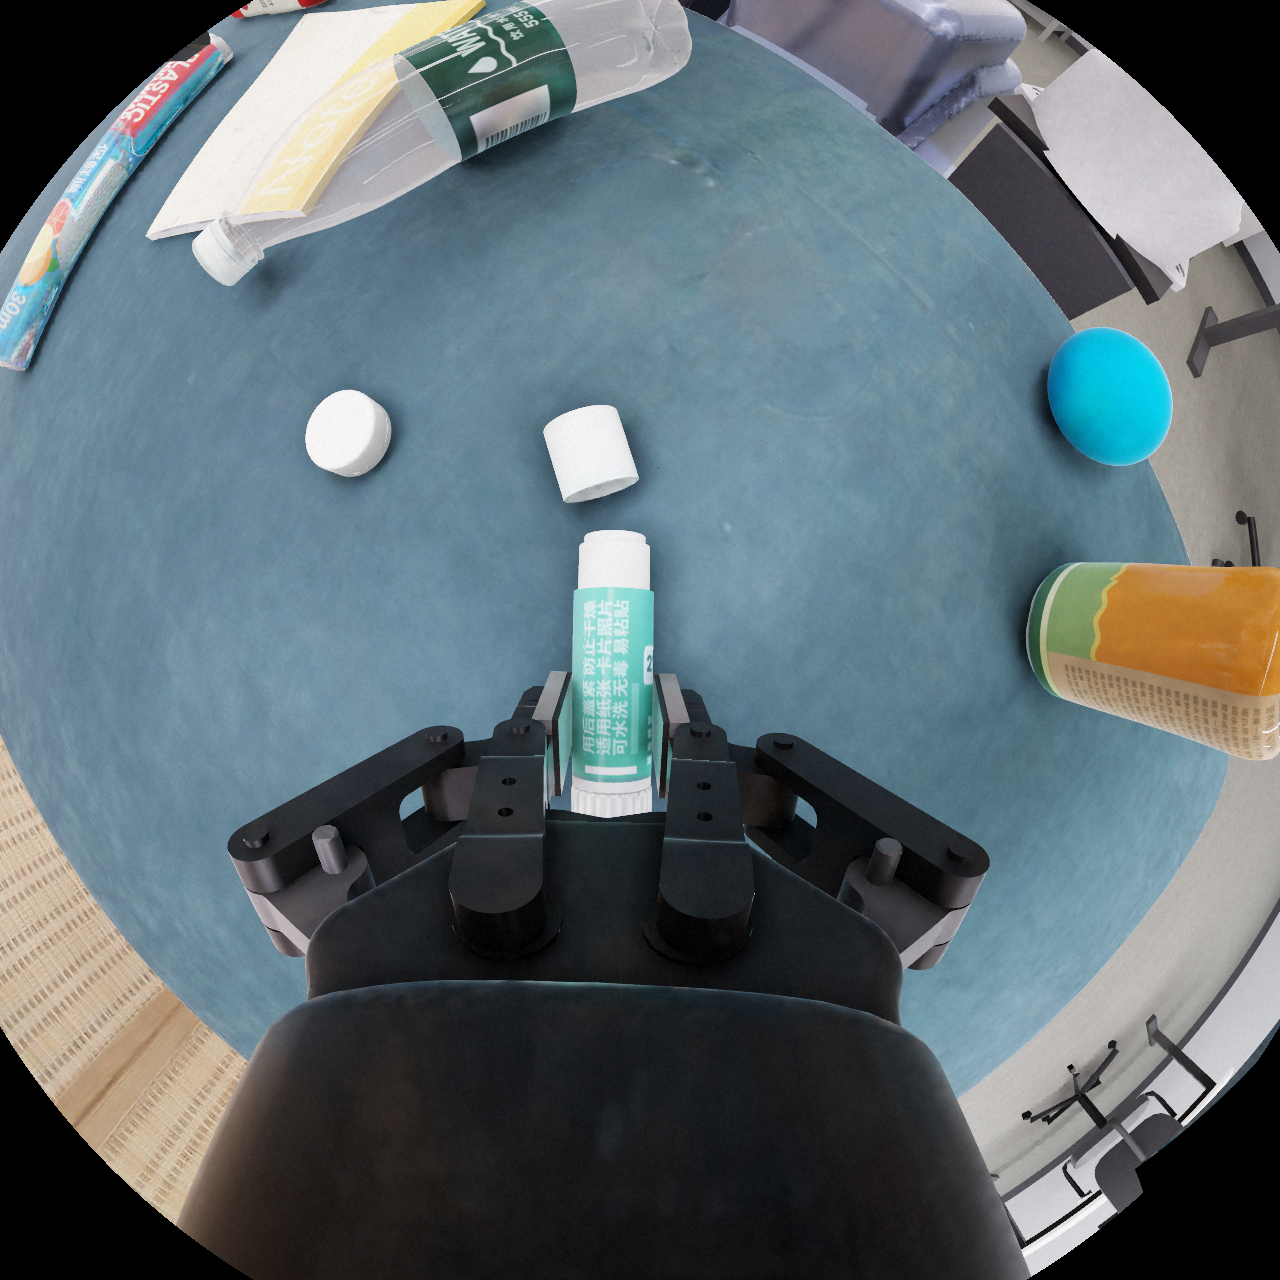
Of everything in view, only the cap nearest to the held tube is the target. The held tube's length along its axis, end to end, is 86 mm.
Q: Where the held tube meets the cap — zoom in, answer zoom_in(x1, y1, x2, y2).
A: zoom_in(490, 370, 880, 760)
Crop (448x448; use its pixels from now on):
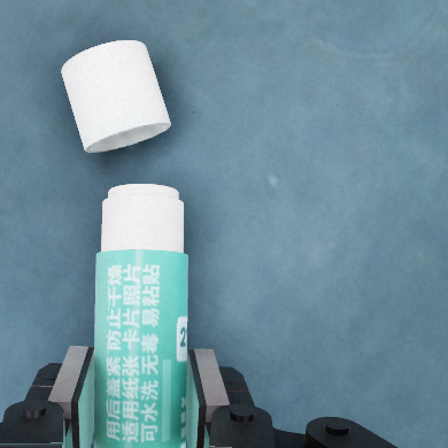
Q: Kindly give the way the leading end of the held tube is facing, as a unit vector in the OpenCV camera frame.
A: [0.01, -1.00, 0.03]
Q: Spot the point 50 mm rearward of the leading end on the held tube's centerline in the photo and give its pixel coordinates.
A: (140, 382)
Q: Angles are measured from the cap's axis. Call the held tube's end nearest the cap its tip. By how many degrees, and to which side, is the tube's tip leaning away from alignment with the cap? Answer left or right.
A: 18 degrees, right
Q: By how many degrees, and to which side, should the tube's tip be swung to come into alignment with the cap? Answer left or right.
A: 18 degrees, left
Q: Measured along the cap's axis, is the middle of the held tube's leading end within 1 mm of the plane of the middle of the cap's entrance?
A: no
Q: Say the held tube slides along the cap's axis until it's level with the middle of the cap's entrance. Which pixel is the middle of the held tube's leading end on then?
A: (125, 134)
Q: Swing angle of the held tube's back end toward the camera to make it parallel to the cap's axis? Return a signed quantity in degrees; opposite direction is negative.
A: -9
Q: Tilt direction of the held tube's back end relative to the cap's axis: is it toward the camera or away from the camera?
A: toward
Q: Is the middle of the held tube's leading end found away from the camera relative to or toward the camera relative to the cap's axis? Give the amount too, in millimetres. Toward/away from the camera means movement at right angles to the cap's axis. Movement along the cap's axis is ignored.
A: toward, 7 mm
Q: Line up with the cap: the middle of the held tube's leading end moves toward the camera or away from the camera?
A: away
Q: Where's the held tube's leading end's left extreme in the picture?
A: (108, 192)
